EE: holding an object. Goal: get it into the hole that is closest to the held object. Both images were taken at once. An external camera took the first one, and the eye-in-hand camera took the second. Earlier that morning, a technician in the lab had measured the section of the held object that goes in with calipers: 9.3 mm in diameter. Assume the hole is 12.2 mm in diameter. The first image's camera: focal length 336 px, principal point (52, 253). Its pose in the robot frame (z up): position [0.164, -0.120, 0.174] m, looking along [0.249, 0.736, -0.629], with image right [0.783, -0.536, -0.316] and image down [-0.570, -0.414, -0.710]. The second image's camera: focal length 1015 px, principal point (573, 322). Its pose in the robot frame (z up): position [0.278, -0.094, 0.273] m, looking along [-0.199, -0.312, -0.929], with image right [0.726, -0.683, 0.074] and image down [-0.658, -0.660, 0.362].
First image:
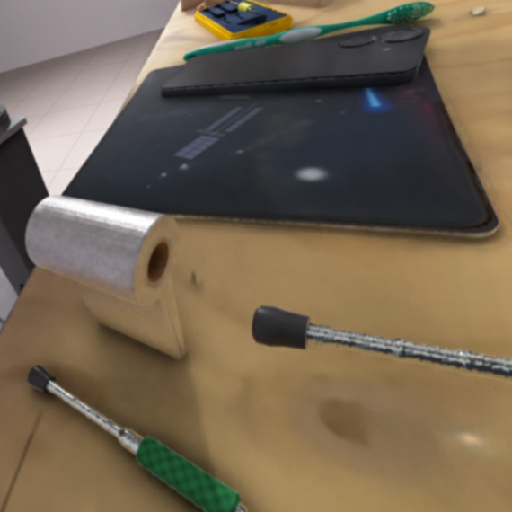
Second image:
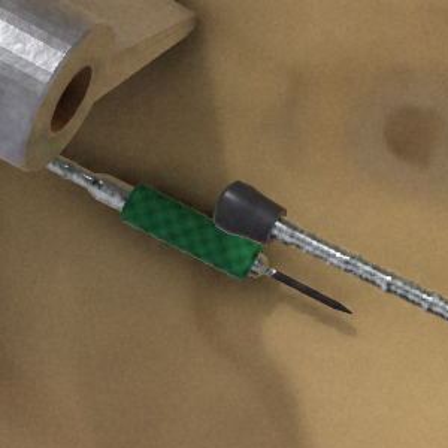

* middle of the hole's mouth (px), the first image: (158, 262)
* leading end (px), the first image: (256, 323)
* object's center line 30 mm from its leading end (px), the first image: (447, 358)
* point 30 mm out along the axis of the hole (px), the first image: (278, 296)
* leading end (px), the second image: (224, 201)
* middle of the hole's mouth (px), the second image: (71, 99)
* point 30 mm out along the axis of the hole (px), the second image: (244, 191)
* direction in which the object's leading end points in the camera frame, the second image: [-0.90, -0.44, -0.06]
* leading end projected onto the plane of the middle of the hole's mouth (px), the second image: (72, 122)
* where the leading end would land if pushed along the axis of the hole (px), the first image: (152, 287)

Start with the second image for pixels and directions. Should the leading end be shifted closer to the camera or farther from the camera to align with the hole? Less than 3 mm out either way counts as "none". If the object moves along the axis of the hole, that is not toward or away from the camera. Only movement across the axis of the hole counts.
closer

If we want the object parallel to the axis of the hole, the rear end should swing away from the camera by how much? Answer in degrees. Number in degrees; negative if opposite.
11
